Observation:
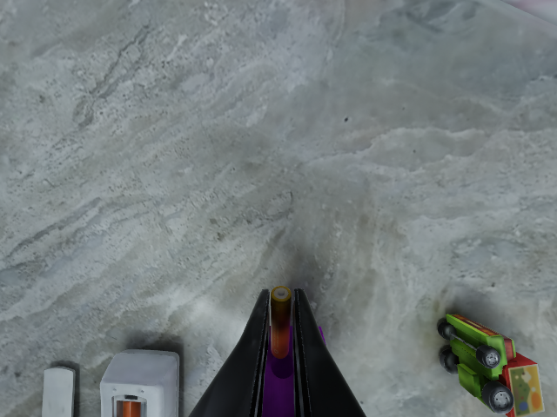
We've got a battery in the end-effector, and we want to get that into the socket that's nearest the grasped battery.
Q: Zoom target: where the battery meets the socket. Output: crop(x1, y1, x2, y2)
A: crop(210, 260, 350, 400)
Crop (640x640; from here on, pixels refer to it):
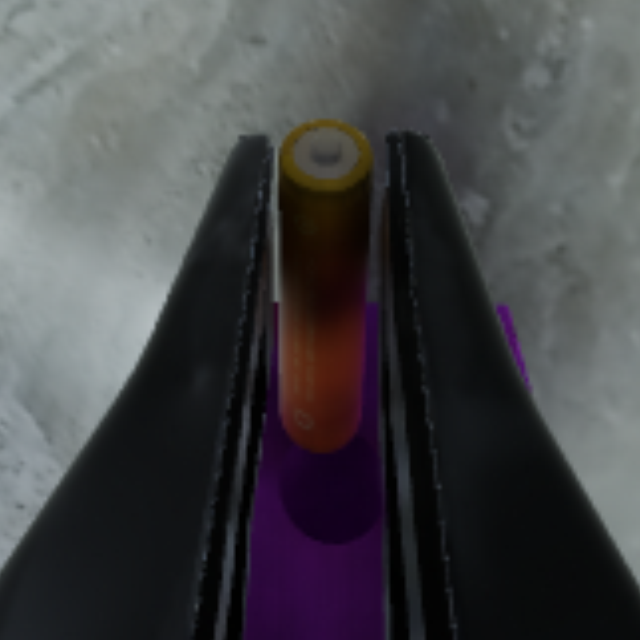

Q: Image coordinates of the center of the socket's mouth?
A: [333, 481]

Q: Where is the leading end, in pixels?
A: [320, 411]

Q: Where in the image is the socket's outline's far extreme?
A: [334, 426]

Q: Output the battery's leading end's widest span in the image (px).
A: 89

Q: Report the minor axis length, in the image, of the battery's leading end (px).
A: 81

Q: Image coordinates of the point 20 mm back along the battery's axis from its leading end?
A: [323, 300]

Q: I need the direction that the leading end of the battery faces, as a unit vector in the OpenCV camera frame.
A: [-0.01, 0.94, 0.35]

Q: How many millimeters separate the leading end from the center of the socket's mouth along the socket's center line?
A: 2.3 mm

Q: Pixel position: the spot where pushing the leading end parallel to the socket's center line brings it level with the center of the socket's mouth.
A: [320, 425]

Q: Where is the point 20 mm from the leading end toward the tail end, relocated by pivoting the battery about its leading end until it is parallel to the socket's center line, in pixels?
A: [324, 283]

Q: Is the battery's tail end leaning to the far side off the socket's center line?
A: no

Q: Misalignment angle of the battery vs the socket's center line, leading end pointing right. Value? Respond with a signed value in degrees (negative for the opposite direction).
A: 0

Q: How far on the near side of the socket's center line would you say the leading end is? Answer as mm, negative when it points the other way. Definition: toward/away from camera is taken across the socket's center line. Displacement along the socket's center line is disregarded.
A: -6.6

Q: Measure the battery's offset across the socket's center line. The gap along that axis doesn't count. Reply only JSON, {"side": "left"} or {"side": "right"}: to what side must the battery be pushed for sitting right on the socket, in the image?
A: {"side": "right"}

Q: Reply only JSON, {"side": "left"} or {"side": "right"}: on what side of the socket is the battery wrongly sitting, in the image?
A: {"side": "left"}

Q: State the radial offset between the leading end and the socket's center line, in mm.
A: 6.8
